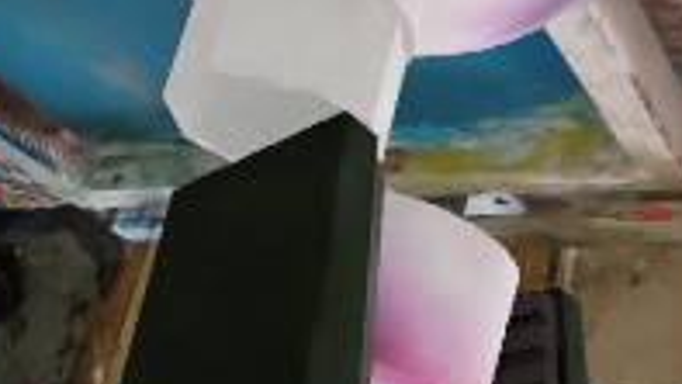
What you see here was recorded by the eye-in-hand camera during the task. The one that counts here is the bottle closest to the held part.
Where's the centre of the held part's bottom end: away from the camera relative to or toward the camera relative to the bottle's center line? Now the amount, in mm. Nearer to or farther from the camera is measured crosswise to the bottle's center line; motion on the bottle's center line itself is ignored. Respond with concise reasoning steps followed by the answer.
Leading end at (395, 245), bottle at (272, 132)
Gap along the axis ≈ 4.2 mm
Pushed straight on, it lands at (404, 209)
Its miss has a component of 43.0 px away from the camera
Scale that way ≈ 3.91 px/mm
Offset = 43.0 / 3.91 = 11.0 mm
=> 11.0 mm away
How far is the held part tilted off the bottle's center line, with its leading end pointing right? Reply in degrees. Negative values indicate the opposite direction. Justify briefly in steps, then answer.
Leading end at (395, 245)
10 mm back along its center line: (368, 331)
If it were straight, that would be at (375, 333)
The difference has a component of 7.7 px left
At about 9.71 px/mm, that's 7.7 / 9.71 = 0.8 mm
Its back end leans asin(0.8 / 10) = 5° that way, so its leading end points right
=> 5
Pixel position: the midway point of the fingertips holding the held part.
(384, 277)
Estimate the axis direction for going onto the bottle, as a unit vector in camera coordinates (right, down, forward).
[0.25, -0.90, 0.35]
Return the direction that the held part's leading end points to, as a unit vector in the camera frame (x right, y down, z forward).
[0.32, -0.88, 0.34]
